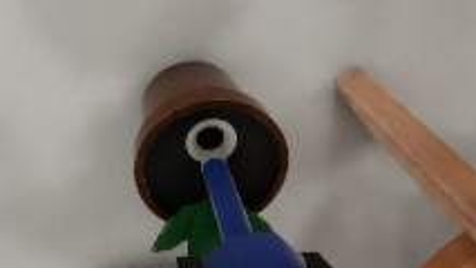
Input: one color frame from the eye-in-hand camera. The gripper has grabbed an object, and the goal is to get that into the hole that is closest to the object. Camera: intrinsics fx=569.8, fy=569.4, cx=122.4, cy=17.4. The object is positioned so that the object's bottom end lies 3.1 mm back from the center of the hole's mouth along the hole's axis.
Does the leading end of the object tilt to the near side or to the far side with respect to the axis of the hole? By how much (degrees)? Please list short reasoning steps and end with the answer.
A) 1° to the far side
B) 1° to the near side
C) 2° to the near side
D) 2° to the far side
Leading end at (211, 159)
50 mm back along its center line: (239, 239)
If it were straight, that would be at (241, 243)
The difference has a component of 4.2 px to the near side
At about 2.26 px/mm, that's 4.2 / 2.26 = 1.9 mm
Its rear end leans asin(1.9 / 50) = 2° that way, so its leading end points to the far side
So: D
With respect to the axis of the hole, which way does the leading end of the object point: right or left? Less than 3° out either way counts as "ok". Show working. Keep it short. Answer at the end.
Leading end at (211, 159)
50 mm back along its center line: (239, 239)
If it were straight, that would be at (241, 243)
The difference has a component of 0.8 px left
At about 2.9 px/mm, that's 0.8 / 2.9 = 0.3 mm
Its rear end leans asin(0.3 / 50) = 0° that way
So: ok
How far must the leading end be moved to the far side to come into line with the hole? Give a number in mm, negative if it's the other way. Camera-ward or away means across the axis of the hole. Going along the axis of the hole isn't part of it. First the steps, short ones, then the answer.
Leading end at (211, 159), hole at (211, 141)
Gap along the axis ≈ 3.1 mm
Pushed straight in, it lands at (210, 155)
Its miss has a component of 12.2 px to the far side
Scale that way ≈ 1.95 px/mm
Offset = 12.2 / 1.95 = 6.3 mm
So: -6.3
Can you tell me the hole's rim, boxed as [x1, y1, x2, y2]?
[194, 126, 228, 156]
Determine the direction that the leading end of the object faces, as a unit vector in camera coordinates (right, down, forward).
[-0.04, -0.32, 0.95]
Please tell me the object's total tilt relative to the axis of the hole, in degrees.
2°
